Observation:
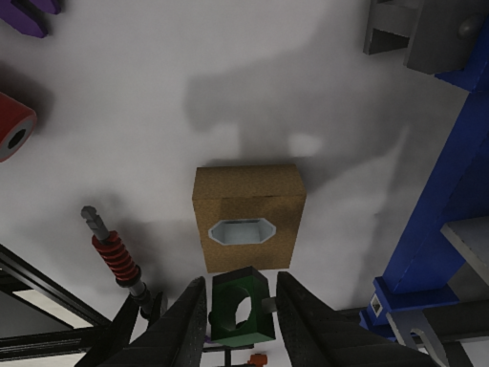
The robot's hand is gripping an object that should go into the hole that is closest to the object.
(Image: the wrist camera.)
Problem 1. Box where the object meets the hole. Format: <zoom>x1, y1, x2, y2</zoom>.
<zoom>130, 157, 340, 367</zoom>
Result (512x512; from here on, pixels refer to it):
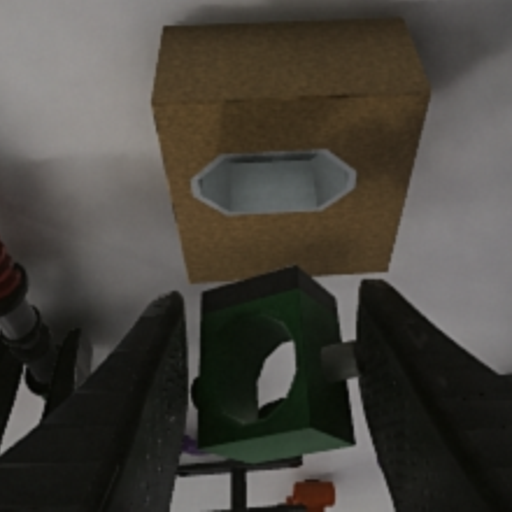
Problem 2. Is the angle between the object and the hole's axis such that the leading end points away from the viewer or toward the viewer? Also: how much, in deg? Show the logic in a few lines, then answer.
If it were straight, the object would be seen about 63° from end-on
It's seen about 68° from end-on
Its rear end leans 68 - 63 = 5° away from the viewer, so its leading end points toward the viewer
So: toward, 5 degrees
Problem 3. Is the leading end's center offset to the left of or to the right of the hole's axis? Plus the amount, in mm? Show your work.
Leading end at (270, 293), hole at (274, 184)
Gap along the axis ≈ 28.3 mm
Pushed straight in, it lands at (264, 185)
Its miss has a component of 9.4 px to the left
Scale that way ≈ 3.99 px/mm
Offset = 9.4 / 3.99 = 2.4 mm
So: left, 2.4 mm
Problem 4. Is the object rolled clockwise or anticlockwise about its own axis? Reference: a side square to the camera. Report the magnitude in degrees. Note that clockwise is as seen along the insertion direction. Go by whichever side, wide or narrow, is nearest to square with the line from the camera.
anticlockwise, 27 degrees
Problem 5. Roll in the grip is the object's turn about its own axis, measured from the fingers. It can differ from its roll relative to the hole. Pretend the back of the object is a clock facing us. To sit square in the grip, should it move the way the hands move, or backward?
It should move the way the hands move, 28°.
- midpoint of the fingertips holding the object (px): (272, 326)
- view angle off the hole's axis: 53 degrees
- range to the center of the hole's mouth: 14.2 cm
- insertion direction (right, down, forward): [-0.06, -0.65, 0.76]
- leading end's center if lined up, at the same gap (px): (281, 292)
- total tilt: 5 degrees
